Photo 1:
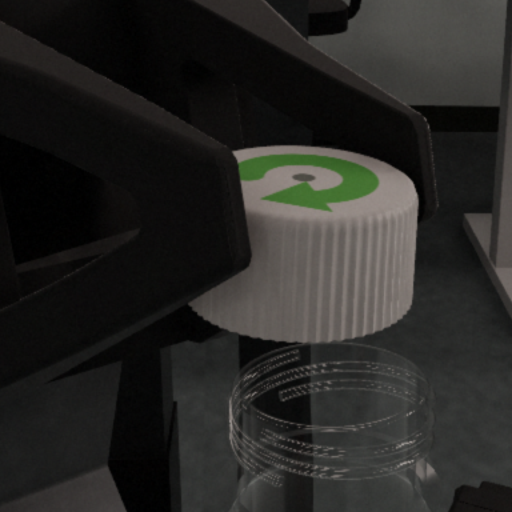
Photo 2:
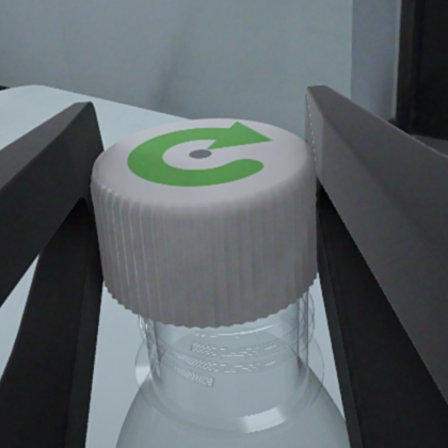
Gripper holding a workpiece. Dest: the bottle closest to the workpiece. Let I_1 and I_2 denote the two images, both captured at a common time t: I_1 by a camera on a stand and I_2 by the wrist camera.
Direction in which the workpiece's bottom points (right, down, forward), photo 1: [-0.09, 0.90, 0.42]

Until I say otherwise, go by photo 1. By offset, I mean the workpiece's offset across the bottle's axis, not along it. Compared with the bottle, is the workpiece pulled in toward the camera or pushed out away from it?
Pushed out

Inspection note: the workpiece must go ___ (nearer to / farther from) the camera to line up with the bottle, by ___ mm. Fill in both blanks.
Nearer to, 8 mm

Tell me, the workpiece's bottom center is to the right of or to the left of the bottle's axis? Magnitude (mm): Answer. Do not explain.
Left, 5 mm

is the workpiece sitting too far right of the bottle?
no
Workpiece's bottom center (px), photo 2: (208,260)
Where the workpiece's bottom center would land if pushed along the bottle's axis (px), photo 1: (299,357)
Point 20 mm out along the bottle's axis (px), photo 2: (215,173)
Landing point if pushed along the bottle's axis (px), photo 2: (213,316)
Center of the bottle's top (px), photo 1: (331,382)
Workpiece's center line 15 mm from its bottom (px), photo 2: (201,167)
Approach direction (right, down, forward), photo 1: [-0.06, 0.91, 0.40]
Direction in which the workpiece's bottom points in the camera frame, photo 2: [0.10, 0.93, 0.36]
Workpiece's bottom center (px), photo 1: (300,292)
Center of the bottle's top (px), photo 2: (222,281)

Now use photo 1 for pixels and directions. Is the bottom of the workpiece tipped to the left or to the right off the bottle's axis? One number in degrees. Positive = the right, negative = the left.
-2

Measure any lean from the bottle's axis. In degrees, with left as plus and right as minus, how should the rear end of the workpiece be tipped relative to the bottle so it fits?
+2°

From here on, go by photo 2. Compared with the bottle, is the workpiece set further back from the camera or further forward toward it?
Further forward
